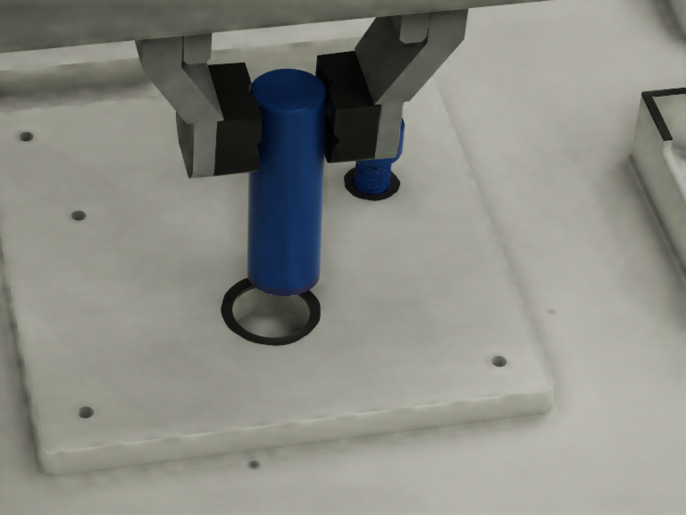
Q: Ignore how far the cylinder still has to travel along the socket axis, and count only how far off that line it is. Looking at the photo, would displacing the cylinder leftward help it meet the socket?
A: Yes
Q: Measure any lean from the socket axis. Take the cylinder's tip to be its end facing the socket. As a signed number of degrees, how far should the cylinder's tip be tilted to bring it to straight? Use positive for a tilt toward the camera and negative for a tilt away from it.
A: -5°
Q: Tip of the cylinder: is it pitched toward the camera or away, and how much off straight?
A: Toward, 5°
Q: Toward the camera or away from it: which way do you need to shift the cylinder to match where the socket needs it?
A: Toward
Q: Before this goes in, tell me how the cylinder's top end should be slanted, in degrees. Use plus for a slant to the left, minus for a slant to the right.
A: -2°
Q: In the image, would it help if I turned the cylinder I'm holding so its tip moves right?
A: No
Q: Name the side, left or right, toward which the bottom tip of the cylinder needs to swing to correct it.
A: left
